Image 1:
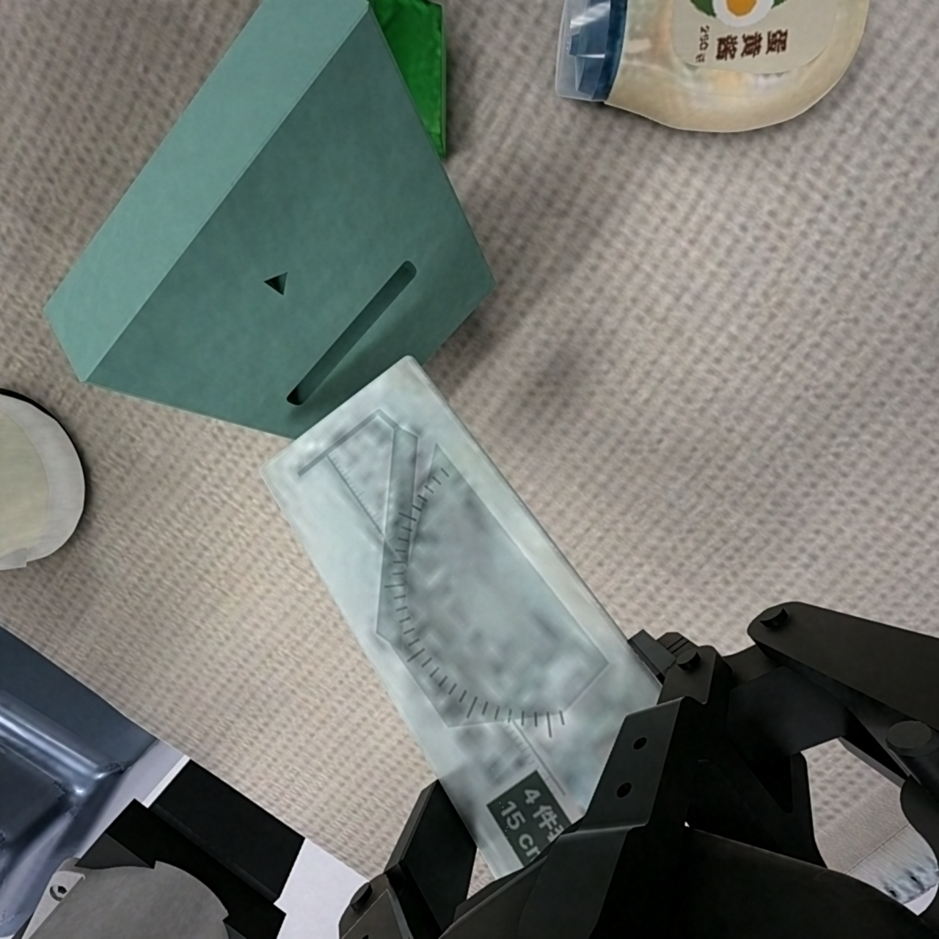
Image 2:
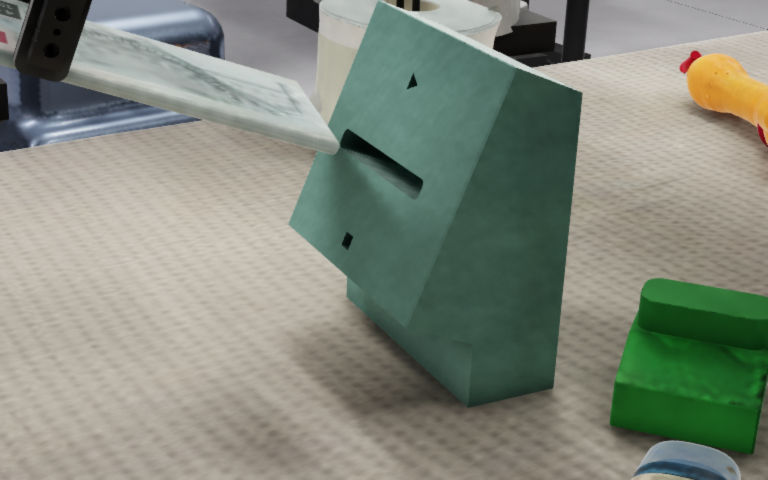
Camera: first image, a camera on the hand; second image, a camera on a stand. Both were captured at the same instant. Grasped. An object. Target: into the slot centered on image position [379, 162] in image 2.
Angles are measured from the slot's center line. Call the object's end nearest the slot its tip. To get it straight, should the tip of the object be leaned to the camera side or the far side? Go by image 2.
Lean it 7° to the far side.

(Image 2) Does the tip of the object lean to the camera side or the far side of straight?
It leans to the camera side, by 7°.

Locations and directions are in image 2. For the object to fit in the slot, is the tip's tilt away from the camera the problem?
No

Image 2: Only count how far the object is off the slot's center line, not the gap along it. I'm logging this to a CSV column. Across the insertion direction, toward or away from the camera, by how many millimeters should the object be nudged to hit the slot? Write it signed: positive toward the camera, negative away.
23

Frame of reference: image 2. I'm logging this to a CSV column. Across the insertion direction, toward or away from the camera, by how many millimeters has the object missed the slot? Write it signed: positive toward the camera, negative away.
-23

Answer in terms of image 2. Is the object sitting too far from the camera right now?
Yes

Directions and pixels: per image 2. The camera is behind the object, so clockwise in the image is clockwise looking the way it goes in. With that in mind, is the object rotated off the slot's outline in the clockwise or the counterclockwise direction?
It's rotated off in the clockwise direction.

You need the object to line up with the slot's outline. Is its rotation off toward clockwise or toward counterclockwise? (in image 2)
It's off toward clockwise.

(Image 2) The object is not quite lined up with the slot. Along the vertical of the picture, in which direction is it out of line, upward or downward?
Upward

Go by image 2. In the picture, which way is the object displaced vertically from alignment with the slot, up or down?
Up

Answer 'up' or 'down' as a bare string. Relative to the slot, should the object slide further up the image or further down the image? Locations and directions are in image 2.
down

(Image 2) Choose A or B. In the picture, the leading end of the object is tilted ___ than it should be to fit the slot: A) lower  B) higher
B

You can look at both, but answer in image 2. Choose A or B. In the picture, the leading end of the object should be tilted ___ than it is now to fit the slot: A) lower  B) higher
A
